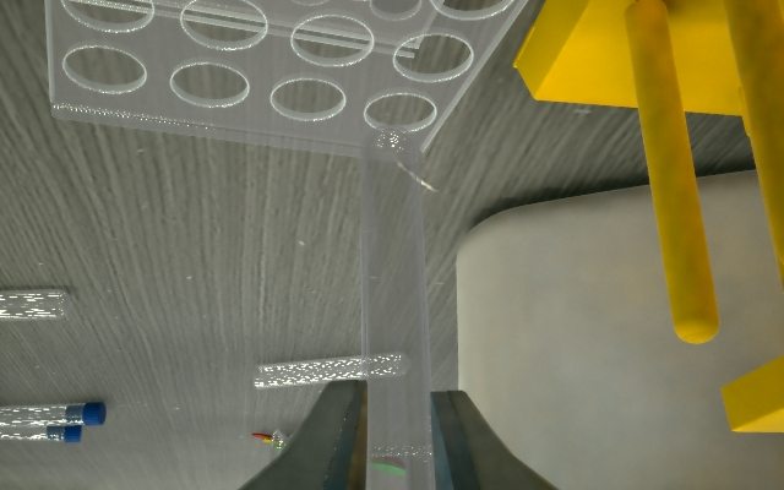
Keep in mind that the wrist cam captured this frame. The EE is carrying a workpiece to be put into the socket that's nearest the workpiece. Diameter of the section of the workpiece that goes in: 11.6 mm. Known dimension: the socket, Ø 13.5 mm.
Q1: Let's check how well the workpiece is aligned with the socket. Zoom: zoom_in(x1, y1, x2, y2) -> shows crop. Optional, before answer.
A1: zoom_in(270, 80, 550, 360)
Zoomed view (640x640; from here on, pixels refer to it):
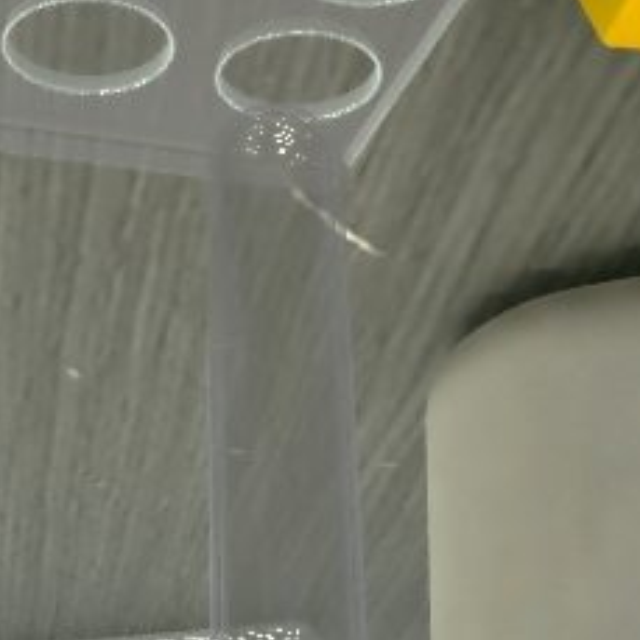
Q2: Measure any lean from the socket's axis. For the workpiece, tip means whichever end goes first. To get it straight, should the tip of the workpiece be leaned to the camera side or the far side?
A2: Lean it 3° to the camera side.
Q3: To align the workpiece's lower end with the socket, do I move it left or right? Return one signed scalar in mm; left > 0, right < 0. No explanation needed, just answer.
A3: -2
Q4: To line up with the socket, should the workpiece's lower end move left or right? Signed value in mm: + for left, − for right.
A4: -2
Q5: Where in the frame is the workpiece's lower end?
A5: [273, 114]
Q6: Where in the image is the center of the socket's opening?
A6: [298, 79]
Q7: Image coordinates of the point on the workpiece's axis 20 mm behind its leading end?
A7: [278, 318]
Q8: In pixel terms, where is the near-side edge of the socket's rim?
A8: [297, 35]
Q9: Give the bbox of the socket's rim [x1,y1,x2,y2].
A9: [220, 36, 377, 121]
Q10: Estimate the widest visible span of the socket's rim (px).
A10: 157
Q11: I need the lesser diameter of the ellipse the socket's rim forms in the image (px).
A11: 85
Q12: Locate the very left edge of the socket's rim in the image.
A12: [219, 83]
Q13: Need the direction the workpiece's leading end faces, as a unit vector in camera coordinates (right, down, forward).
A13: [-0.03, -0.89, 0.45]
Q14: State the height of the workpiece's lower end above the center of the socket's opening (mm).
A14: 3
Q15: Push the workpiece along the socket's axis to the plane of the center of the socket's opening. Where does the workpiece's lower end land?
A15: [271, 81]
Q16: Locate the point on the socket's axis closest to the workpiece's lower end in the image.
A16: [300, 113]
